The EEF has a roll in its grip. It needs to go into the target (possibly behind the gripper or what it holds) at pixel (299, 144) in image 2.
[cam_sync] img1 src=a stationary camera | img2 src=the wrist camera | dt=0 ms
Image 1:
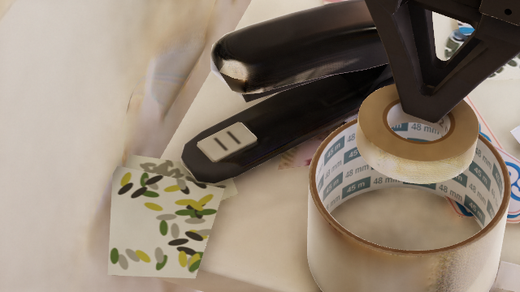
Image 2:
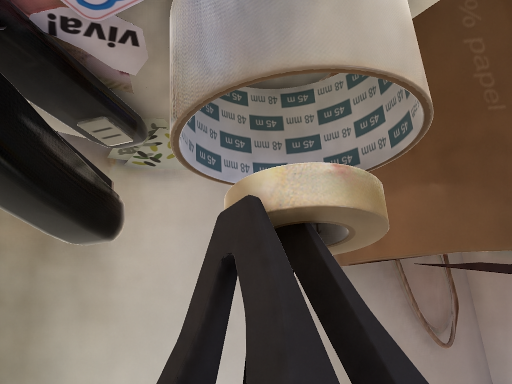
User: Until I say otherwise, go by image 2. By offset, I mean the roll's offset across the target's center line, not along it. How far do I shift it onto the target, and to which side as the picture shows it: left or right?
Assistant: 0.9 mm to the right
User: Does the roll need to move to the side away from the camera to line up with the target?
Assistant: Yes
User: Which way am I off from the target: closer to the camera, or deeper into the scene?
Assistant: Closer to the camera.
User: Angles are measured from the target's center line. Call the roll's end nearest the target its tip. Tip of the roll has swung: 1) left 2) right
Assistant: 2
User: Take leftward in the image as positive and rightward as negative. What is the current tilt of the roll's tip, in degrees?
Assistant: -2°
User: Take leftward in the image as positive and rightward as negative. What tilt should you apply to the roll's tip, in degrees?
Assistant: 2°
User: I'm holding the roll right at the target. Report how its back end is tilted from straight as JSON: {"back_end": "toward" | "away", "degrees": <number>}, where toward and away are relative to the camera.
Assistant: {"back_end": "toward", "degrees": 4}
